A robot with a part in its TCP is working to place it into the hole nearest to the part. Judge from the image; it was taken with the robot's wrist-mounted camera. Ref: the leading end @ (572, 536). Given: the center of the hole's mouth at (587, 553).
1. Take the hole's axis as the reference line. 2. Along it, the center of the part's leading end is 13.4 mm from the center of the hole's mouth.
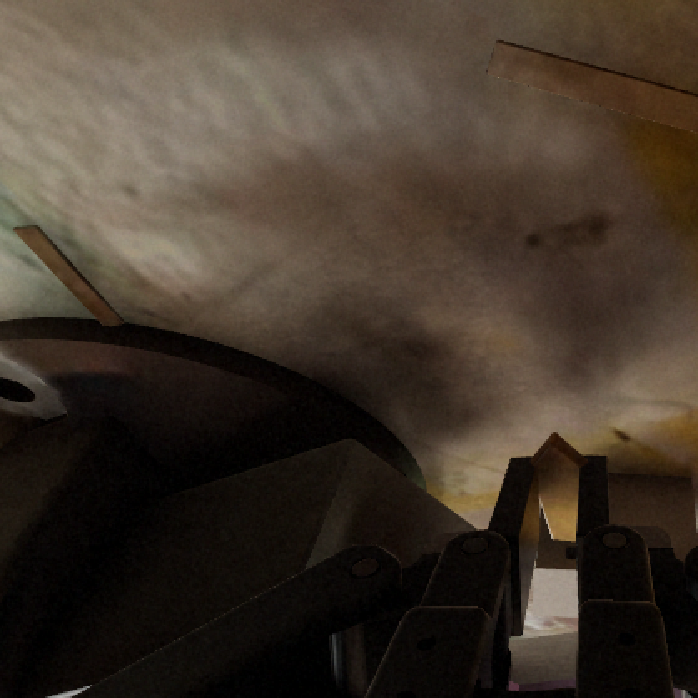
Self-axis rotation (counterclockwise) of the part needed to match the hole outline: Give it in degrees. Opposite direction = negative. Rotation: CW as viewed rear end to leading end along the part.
+5
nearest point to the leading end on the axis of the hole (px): (591, 536)
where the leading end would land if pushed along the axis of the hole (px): (570, 553)
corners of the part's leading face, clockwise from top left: (552, 529), (594, 533), (593, 544), (551, 540)
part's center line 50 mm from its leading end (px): (561, 478)
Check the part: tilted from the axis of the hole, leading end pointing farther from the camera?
yes
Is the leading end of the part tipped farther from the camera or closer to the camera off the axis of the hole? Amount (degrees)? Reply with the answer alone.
farther, 8°
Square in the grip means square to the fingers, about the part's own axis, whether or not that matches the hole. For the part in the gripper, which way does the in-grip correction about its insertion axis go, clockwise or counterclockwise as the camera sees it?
counterclockwise
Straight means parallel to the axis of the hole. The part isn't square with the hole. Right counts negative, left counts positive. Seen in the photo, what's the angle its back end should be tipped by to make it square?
-6°
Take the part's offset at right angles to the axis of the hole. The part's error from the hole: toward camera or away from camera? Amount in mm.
Toward camera, 1.2 mm.
